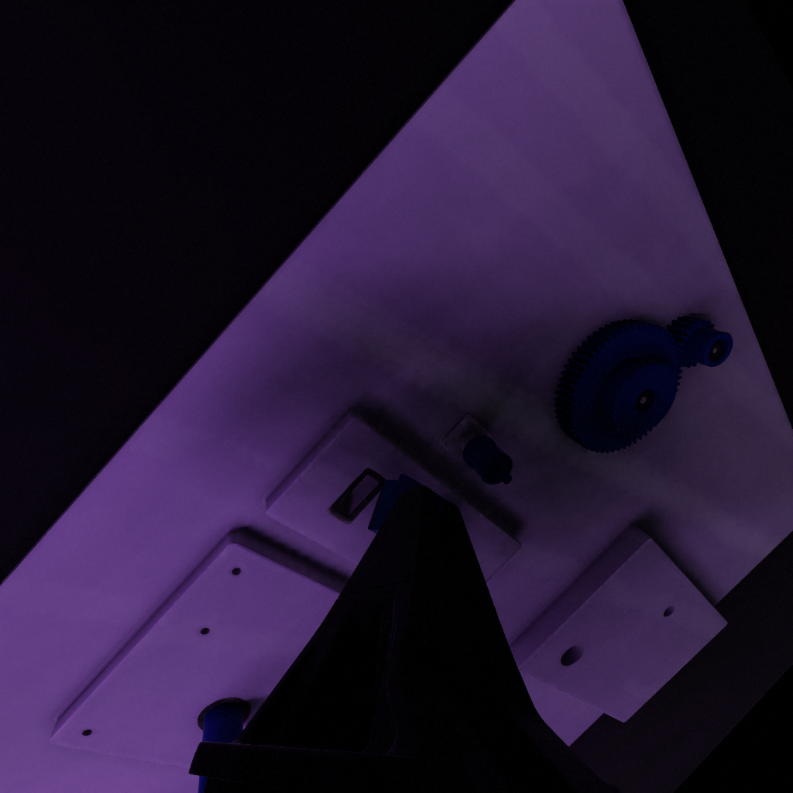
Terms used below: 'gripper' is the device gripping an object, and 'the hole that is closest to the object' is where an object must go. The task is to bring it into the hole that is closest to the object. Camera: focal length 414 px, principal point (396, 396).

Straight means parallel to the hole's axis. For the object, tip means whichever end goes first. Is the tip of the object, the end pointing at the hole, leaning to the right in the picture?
No
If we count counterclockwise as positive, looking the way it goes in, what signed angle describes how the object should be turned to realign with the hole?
-3.1°
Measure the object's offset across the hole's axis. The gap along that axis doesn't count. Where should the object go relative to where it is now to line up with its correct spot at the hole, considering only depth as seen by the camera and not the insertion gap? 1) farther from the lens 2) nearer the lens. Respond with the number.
1
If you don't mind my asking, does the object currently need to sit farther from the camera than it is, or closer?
farther
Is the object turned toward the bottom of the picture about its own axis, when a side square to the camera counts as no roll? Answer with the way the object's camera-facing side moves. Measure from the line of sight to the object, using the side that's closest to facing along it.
No
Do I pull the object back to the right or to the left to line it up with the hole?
left
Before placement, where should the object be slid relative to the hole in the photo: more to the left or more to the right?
It should be slid more to the left.
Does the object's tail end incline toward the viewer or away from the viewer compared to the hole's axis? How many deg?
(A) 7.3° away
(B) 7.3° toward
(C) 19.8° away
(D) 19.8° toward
D
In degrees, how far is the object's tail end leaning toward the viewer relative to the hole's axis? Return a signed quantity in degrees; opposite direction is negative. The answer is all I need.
19.8
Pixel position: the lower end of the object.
(382, 507)
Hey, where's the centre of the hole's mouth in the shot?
(357, 496)
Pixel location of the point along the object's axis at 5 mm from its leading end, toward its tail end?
(391, 508)
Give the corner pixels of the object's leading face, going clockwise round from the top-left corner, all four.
(384, 480), (396, 487), (380, 536), (367, 529)
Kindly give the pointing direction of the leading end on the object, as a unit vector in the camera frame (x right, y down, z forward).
[-0.66, 0.17, 0.73]
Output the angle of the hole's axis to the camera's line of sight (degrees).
37.4°
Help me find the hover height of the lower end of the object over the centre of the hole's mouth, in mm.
15.7 mm
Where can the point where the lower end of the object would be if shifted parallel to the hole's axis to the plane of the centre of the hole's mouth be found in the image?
(371, 483)
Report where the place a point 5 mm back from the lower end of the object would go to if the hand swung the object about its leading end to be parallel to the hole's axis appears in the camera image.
(386, 516)
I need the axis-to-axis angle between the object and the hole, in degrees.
38.1°
